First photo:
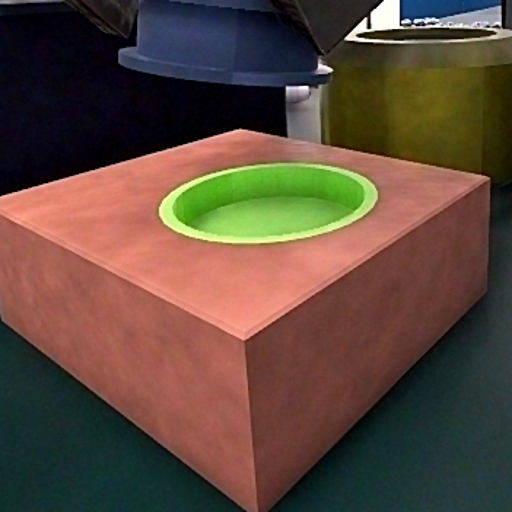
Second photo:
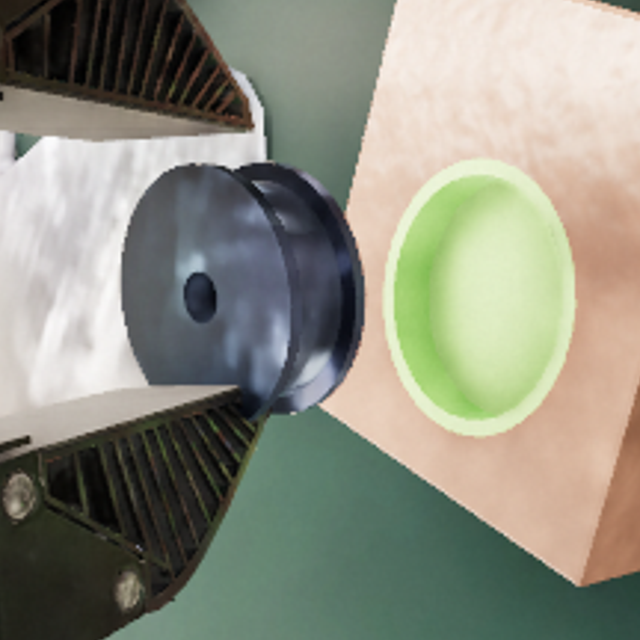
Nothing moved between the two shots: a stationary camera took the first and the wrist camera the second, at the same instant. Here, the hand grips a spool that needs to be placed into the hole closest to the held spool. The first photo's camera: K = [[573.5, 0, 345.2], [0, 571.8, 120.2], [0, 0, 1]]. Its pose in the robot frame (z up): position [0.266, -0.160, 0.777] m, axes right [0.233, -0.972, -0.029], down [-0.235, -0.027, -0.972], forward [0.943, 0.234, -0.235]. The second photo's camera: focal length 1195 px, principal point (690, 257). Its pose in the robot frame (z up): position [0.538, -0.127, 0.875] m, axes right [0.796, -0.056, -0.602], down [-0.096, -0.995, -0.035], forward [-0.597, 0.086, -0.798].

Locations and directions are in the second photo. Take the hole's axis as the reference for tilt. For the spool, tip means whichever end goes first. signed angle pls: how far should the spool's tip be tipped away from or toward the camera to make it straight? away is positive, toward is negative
-5.2°

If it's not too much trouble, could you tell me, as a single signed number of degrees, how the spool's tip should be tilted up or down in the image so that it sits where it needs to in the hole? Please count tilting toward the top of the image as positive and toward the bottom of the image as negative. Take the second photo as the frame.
-6.7°

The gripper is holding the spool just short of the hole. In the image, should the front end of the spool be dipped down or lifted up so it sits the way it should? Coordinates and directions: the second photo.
down

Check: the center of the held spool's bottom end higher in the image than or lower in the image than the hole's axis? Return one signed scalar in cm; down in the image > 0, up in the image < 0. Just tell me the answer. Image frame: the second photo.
-0.1

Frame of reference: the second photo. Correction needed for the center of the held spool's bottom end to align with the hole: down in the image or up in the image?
Down

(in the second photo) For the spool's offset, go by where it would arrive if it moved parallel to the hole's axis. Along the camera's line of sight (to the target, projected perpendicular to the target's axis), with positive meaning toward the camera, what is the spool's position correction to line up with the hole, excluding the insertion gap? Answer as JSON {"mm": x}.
{"mm": 12}

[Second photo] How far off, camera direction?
12 mm too far from the camera.
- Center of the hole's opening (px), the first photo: (270, 196)
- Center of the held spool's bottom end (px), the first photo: (229, 69)
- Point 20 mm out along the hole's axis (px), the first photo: (265, 110)
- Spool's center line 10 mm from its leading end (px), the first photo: (233, 18)
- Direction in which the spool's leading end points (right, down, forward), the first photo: [-0.11, 0.98, 0.19]
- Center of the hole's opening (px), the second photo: (472, 296)
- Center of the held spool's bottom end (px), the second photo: (276, 287)
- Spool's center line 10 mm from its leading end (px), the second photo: (223, 294)
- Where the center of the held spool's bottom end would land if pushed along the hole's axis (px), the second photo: (426, 290)
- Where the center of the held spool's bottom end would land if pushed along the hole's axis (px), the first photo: (240, 216)

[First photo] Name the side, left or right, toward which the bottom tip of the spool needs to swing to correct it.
right
